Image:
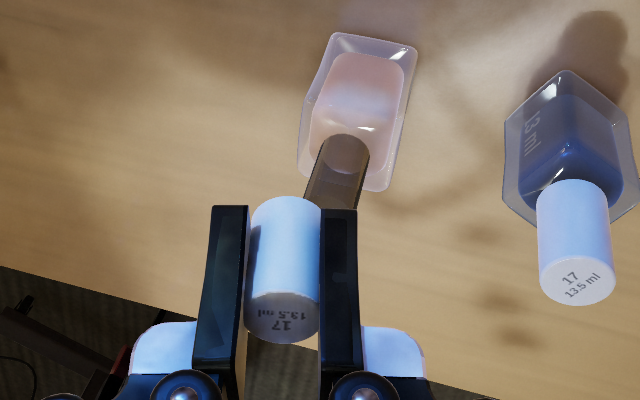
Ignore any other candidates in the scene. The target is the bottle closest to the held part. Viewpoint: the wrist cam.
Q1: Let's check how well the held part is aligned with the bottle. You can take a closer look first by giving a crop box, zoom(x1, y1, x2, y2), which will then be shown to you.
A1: zoom(130, 30, 400, 300)
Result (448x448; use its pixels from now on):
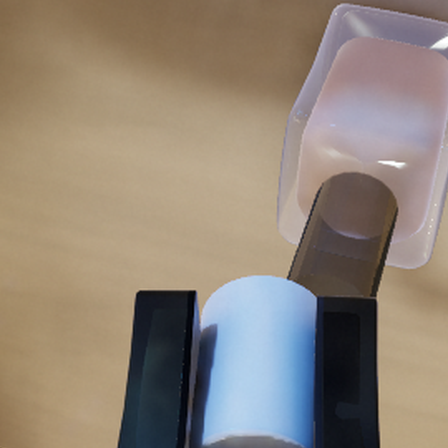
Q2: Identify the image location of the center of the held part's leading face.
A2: [264, 323]
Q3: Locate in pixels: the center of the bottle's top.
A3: [325, 309]
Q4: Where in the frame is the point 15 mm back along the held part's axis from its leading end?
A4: [258, 402]
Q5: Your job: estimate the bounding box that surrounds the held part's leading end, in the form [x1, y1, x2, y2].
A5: [201, 274, 327, 368]
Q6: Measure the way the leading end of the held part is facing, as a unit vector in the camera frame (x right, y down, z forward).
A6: [0.02, -0.65, 0.76]
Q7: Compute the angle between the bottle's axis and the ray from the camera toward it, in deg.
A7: 43.0
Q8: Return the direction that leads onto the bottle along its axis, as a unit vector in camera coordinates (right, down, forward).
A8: [0.21, -0.63, 0.74]
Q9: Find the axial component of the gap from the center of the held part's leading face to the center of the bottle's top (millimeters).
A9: 8.1
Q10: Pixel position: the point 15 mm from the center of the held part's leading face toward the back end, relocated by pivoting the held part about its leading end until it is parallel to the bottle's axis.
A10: [236, 401]
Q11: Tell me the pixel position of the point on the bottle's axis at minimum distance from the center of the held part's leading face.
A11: [313, 348]
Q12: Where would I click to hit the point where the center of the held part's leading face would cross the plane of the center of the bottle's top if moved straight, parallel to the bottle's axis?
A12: [278, 285]
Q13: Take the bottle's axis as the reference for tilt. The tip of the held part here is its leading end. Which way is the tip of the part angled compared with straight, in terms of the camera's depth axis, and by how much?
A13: Away from the camera, 2.9°
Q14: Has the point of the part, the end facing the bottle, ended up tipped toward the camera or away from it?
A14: Away from it
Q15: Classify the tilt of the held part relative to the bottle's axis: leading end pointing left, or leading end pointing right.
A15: left
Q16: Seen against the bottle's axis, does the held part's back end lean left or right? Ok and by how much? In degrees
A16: 10.3 deg right
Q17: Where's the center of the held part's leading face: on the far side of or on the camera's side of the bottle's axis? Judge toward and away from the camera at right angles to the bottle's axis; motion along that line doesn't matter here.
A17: camera's side
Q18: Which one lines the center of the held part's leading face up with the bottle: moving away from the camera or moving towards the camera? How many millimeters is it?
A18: 1.6 mm away
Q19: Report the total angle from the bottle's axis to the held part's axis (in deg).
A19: 10.7
